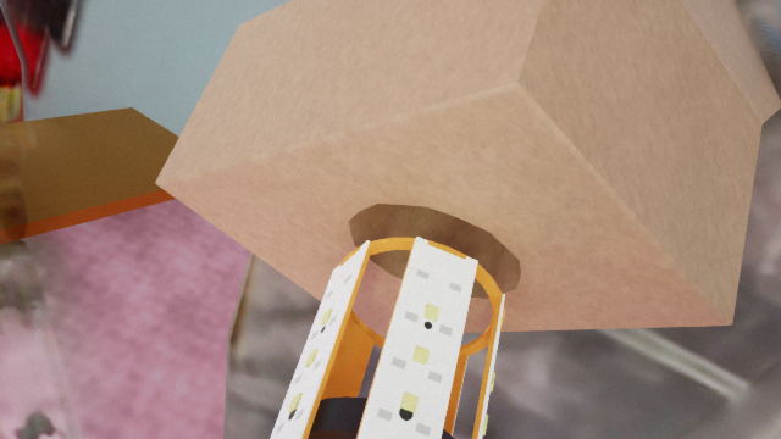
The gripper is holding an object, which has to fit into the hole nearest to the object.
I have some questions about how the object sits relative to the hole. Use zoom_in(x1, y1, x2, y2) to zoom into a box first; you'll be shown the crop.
zoom_in(240, 79, 600, 439)
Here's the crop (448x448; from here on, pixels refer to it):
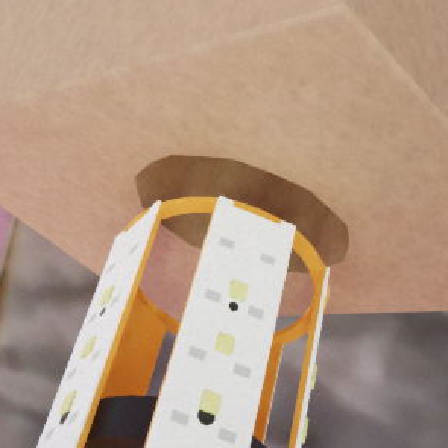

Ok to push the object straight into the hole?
No. Swing the object's back end 3 deg left and 18 deg away from the camera, pivoting on its leading end. Move the object 1.7 mm away from the camera. Then guide it straight in.

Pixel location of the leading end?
(221, 275)

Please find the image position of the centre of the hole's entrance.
(240, 217)

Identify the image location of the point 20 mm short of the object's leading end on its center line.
(197, 363)

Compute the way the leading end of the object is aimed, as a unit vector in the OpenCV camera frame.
[0.22, -0.67, 0.71]

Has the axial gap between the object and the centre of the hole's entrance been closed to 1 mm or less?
no

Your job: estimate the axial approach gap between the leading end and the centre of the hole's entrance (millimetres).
13.0 mm

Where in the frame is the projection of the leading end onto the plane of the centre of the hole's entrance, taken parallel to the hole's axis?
(242, 214)

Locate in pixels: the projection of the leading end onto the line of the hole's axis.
(219, 278)

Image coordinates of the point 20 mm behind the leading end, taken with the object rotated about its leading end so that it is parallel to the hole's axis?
(186, 377)
